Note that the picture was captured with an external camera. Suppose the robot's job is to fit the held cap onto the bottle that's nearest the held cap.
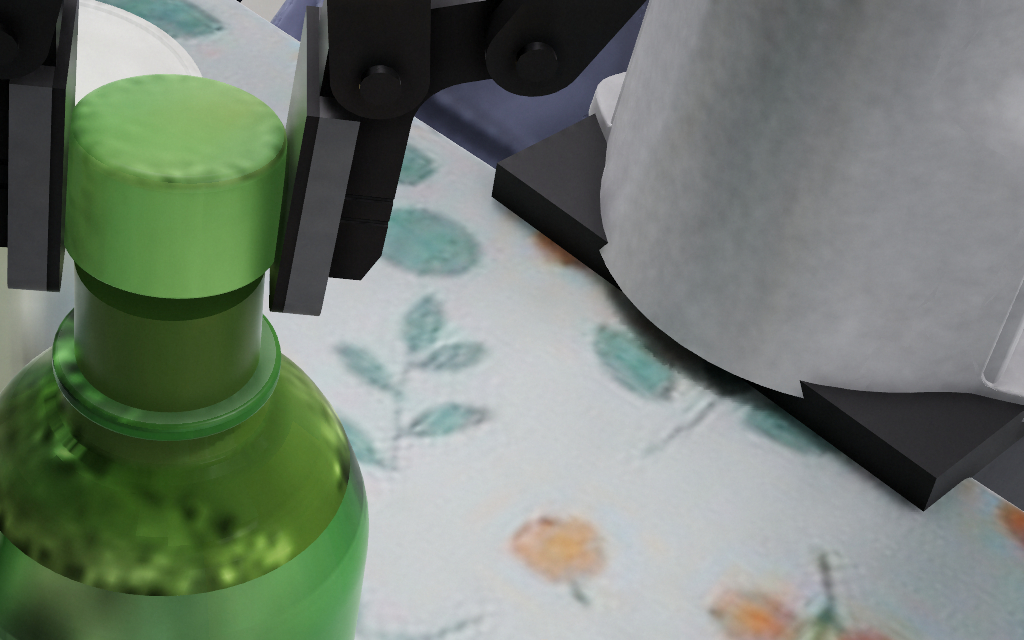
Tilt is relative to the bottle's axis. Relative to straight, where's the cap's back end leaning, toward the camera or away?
It's leaning away from the camera.
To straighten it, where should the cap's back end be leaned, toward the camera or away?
It should be leaned toward the camera.
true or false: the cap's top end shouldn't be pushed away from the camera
true
